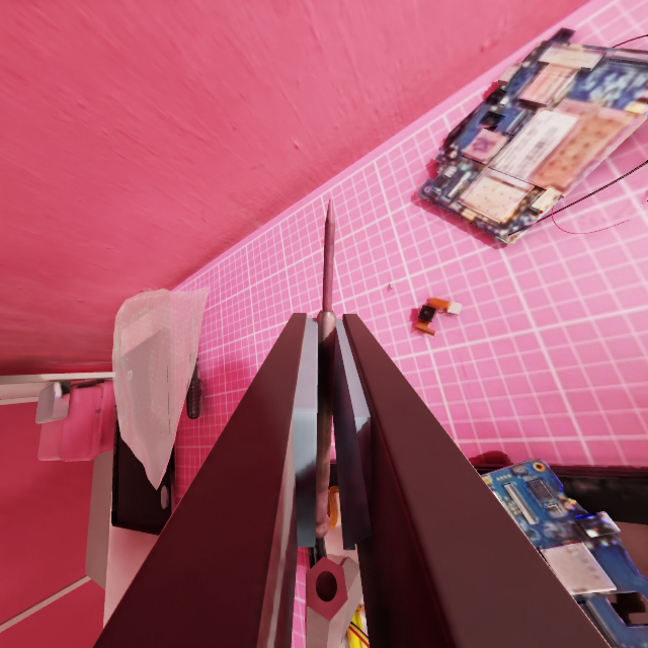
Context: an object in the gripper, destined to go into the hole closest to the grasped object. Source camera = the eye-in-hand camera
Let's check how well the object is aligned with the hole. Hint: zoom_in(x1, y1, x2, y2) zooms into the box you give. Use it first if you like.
zoom_in(240, 450, 410, 620)
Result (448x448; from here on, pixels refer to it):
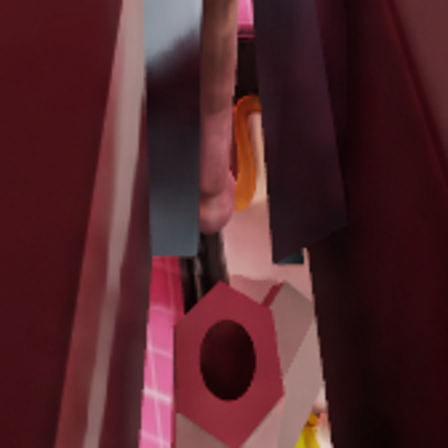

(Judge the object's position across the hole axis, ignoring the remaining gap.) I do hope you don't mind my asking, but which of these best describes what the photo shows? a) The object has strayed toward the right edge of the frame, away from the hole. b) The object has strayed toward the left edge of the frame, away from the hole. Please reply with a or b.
b

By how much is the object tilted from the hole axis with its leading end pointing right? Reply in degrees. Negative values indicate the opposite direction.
1

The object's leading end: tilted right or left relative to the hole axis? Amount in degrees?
right, 1°

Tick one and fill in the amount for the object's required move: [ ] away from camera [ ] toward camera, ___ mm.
Toward camera, 5 mm

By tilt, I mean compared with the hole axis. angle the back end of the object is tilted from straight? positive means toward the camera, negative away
-4°
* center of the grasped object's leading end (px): (207, 204)
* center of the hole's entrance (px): (227, 358)
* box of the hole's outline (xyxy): [199, 319, 255, 401]
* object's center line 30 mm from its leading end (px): (213, 42)
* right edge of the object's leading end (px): (234, 207)
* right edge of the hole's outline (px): (256, 363)
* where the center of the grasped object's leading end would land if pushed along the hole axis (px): (201, 311)
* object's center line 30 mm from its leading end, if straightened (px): (215, 59)
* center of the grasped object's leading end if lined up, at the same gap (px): (237, 251)
